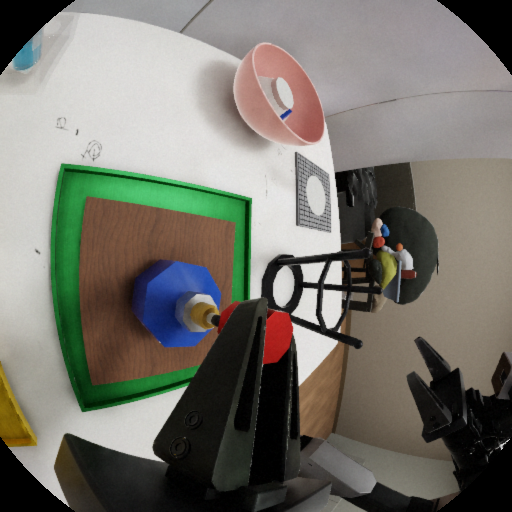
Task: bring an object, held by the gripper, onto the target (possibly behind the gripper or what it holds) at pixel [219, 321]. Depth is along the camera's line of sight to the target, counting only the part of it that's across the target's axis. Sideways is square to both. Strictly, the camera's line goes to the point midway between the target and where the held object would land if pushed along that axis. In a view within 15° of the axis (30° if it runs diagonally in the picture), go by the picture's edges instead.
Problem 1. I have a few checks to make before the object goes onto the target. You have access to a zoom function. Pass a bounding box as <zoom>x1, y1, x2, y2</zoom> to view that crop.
<zoom>180, 280, 280, 380</zoom>
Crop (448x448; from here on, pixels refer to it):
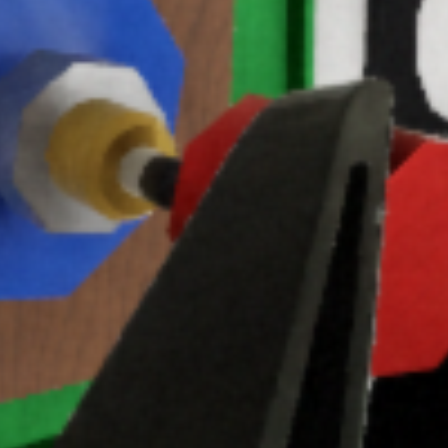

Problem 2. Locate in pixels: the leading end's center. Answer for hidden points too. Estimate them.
[255, 197]

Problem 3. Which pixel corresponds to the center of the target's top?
[178, 187]

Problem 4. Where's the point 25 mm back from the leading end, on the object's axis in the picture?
[417, 256]

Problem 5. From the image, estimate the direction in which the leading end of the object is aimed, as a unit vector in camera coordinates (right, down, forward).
[-0.70, -0.02, 0.72]

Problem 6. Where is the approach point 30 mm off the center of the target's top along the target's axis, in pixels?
[345, 251]

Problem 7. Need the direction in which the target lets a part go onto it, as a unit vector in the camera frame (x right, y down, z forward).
[-0.72, -0.02, 0.69]

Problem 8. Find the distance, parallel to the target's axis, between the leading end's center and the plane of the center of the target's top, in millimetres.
16 mm

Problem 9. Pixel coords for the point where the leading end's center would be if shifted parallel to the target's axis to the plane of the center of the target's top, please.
[172, 165]

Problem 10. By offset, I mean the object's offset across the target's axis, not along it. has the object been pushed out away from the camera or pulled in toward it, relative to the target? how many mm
pulled in toward the camera, 2 mm

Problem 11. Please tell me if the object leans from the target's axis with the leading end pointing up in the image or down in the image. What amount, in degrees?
Up, 1°

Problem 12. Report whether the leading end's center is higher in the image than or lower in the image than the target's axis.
Higher

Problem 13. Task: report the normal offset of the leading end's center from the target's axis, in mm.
3 mm
